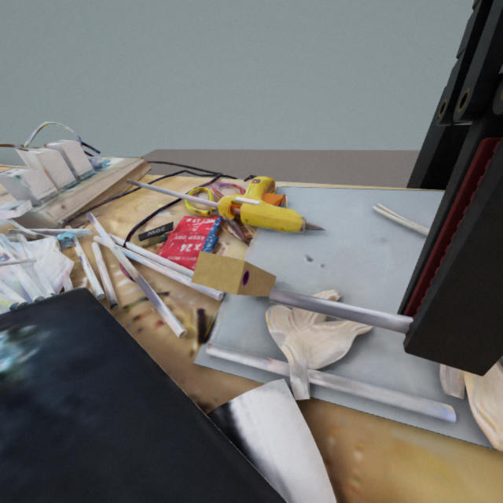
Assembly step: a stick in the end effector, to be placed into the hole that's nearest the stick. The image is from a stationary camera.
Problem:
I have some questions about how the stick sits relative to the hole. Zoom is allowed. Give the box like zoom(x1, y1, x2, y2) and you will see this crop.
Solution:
zoom(210, 220, 350, 360)
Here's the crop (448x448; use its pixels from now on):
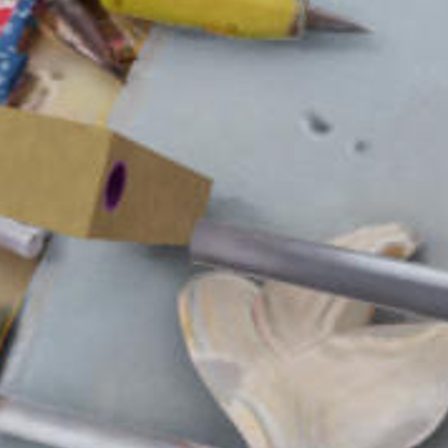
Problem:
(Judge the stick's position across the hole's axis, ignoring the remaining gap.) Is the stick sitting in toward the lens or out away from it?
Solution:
in
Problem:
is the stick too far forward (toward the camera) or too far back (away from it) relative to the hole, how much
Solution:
too far forward, 6 mm
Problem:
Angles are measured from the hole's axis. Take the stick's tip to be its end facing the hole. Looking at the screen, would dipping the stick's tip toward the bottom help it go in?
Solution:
No
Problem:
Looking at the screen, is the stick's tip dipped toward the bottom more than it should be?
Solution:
Yes
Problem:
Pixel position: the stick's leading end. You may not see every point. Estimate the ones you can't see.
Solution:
(196,239)
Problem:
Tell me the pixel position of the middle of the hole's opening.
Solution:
(115,185)
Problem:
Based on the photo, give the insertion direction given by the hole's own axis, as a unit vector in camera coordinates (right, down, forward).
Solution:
[-0.92, -0.18, 0.35]
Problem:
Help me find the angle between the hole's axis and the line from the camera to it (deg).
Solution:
70
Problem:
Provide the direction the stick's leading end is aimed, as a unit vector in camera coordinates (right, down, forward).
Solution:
[-0.91, -0.14, 0.38]
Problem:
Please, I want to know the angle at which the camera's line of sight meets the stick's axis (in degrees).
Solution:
74
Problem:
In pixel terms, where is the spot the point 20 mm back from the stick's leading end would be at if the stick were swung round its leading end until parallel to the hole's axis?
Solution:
(326,274)
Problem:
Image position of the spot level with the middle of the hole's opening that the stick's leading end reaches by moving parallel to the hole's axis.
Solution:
(94,213)
